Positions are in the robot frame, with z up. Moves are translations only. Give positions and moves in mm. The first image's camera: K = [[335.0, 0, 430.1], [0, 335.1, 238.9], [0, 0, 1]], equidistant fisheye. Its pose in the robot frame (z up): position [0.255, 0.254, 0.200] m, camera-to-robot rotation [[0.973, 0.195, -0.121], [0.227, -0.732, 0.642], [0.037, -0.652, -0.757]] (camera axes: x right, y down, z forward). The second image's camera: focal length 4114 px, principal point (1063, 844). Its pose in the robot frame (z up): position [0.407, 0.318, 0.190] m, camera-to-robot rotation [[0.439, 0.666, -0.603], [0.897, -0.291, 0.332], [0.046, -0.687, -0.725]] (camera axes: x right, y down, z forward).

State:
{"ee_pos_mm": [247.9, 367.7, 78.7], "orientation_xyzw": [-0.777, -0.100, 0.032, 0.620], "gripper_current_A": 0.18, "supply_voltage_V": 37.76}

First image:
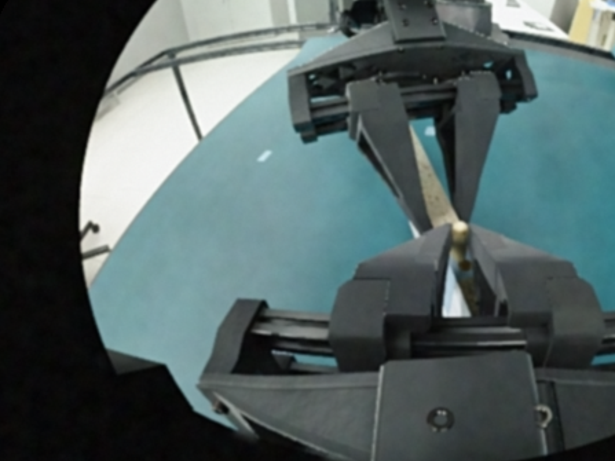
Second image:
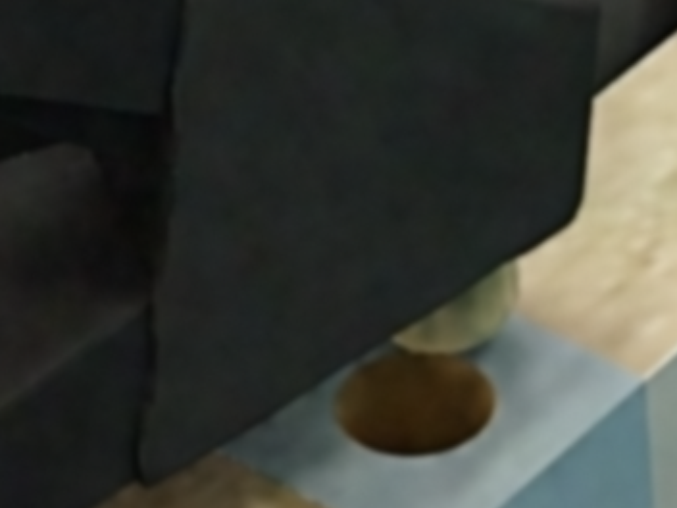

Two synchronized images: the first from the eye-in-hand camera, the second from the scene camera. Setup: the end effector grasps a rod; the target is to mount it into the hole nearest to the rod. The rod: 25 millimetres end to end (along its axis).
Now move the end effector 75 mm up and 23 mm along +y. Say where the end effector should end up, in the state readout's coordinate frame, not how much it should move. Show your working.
Now at [247.9, 367.7, 78.7]
Move by [0.0, 23.0, 75.0]
x: 247.9 + 0.0 = 247.9
y: 367.7 + 23.0 = 390.7
z: 78.7 + 75.0 = 153.7
=> [247.9, 390.7, 153.7]
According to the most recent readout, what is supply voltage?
37.76 V
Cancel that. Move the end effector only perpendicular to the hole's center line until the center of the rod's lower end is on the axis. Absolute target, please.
[252.1, 364.5, 78.7]
